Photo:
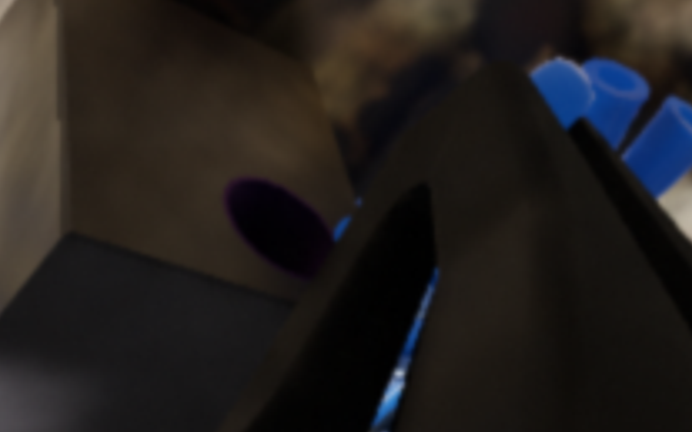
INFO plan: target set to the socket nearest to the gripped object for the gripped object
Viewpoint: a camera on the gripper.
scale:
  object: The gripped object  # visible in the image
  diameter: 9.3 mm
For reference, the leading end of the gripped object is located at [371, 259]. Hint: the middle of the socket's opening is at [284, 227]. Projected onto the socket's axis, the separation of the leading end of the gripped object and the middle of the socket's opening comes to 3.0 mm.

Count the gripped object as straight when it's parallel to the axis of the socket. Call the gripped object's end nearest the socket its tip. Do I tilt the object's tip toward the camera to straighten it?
Yes.

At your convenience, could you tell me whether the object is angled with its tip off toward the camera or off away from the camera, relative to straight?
Away

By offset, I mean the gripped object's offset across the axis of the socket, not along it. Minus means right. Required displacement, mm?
8 mm

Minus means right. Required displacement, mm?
8 mm

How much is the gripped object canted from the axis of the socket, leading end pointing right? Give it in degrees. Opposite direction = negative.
-5.0

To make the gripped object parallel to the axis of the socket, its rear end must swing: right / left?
Left

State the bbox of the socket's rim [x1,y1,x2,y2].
[227, 180, 337, 277]

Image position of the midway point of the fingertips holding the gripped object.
[495, 129]

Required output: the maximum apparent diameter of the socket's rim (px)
131 px

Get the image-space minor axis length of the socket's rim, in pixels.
66 px

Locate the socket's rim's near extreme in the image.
[258, 252]

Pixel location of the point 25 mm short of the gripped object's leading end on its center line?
[555, 95]

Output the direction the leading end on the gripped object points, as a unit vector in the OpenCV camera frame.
[-0.71, 0.63, 0.30]

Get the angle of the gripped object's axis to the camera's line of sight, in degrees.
59.8°

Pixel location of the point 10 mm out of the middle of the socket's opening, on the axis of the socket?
[347, 155]

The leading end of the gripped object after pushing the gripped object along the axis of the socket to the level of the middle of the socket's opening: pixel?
[352, 279]

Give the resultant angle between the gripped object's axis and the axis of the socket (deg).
5.6°
